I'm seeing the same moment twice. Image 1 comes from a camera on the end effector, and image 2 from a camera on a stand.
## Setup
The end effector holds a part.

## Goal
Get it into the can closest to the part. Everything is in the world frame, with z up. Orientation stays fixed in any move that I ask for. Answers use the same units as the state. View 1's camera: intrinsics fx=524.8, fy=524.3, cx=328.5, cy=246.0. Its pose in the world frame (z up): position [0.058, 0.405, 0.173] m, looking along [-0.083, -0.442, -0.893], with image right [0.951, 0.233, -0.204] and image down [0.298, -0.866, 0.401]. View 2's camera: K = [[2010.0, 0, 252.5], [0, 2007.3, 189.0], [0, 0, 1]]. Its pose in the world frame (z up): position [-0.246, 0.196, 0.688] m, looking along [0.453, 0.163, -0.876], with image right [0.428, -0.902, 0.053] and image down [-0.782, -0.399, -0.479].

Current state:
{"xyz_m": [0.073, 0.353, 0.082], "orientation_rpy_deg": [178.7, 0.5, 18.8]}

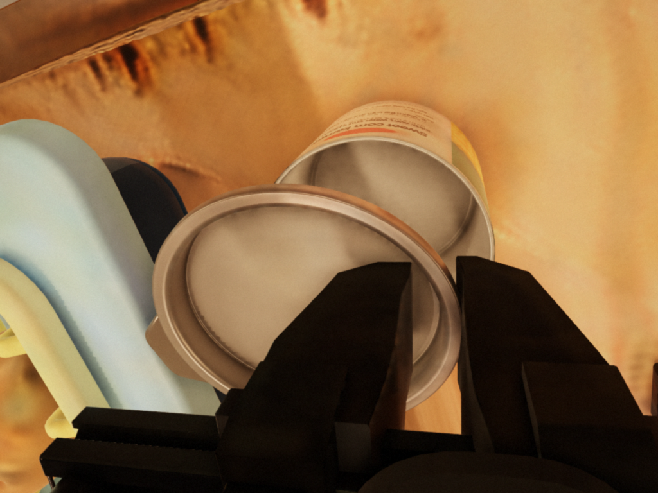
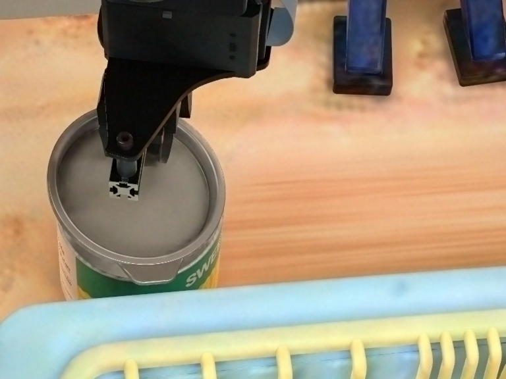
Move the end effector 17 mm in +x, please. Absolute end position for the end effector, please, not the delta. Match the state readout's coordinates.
[0.090, 0.353, 0.082]
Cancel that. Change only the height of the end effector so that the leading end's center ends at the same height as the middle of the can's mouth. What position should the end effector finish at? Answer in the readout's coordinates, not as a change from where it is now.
[0.073, 0.353, 0.056]
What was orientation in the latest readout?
[178.7, 0.5, 18.8]
